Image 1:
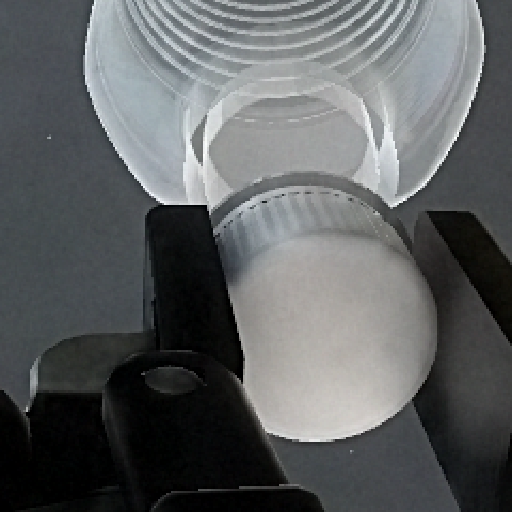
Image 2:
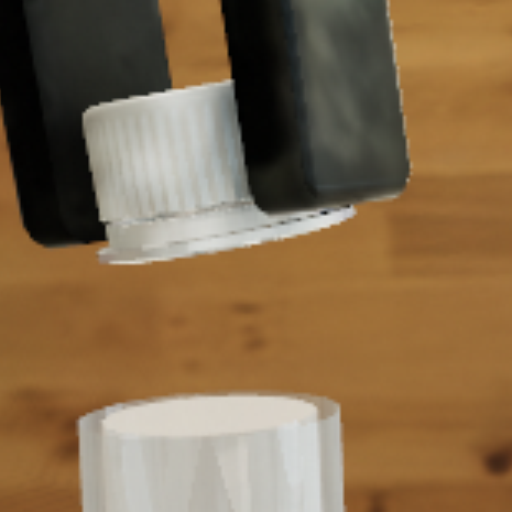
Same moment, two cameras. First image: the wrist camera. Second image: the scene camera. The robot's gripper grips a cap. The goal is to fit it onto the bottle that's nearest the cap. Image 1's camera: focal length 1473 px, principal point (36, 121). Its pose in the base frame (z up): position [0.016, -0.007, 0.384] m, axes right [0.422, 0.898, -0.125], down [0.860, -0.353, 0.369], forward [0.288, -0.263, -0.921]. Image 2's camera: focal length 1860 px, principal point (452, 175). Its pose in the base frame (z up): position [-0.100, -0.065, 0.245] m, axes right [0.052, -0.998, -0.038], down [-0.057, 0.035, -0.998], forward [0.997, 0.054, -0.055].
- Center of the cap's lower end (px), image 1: (297, 277)
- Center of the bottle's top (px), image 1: (290, 175)
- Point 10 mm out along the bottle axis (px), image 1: (293, 209)
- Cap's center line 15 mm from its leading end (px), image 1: (320, 335)
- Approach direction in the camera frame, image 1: [0.12, -0.37, 0.92]
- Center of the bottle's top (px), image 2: (210, 414)
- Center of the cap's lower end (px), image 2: (228, 241)
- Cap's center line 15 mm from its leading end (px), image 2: (202, 101)
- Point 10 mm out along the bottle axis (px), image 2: (206, 318)
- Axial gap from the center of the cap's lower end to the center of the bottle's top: 17.4 mm
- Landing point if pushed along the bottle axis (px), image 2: (235, 404)
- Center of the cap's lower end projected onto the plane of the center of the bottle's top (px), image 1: (292, 214)
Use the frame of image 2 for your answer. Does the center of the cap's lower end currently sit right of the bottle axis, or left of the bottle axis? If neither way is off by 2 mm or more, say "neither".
Right
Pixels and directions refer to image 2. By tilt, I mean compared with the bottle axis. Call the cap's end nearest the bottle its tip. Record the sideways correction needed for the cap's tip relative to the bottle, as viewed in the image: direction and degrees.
Left, 8°
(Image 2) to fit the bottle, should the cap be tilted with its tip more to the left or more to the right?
left
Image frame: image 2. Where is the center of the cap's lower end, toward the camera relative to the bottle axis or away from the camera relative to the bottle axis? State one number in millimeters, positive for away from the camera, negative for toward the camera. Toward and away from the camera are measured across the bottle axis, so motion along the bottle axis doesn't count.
4.7
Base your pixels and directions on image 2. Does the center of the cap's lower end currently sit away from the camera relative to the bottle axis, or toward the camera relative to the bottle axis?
Away
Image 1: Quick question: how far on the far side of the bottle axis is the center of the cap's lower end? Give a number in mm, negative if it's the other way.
5.4
